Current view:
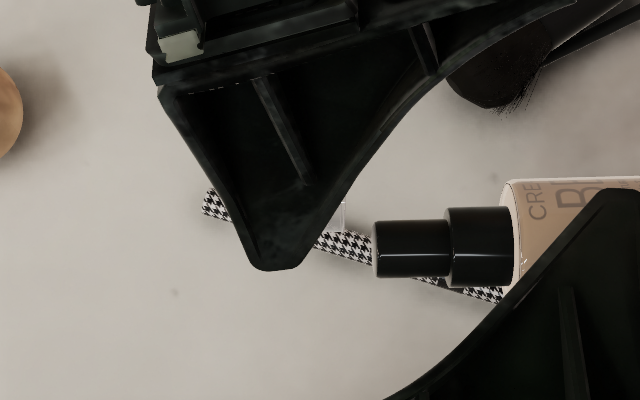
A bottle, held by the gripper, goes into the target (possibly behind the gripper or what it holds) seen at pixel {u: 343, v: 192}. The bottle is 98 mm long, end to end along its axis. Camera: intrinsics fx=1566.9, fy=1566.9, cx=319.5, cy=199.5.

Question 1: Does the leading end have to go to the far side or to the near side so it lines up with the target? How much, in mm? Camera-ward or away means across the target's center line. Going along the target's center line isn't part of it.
Unclear from this view: somewhere between 13.0 mm to the near side and 7.0 mm to the far side. A closer look or another angle would help.
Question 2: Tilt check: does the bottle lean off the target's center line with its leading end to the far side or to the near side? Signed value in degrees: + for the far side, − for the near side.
-1
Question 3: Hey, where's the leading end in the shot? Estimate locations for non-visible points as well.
[373, 249]
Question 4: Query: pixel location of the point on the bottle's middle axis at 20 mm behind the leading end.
[445, 247]
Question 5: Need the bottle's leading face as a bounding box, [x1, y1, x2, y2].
[370, 220, 376, 278]
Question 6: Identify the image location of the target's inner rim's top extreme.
[343, 153]
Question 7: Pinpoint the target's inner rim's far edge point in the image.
[341, 193]
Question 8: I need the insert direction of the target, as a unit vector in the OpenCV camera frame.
[-1.00, -0.01, -0.04]
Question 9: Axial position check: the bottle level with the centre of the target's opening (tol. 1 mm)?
no
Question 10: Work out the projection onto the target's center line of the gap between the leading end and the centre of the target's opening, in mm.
8.6
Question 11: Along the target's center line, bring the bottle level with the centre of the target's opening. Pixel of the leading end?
[342, 249]
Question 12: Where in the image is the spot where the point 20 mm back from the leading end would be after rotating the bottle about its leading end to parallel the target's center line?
[445, 250]
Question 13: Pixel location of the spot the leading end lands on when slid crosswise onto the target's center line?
[374, 192]
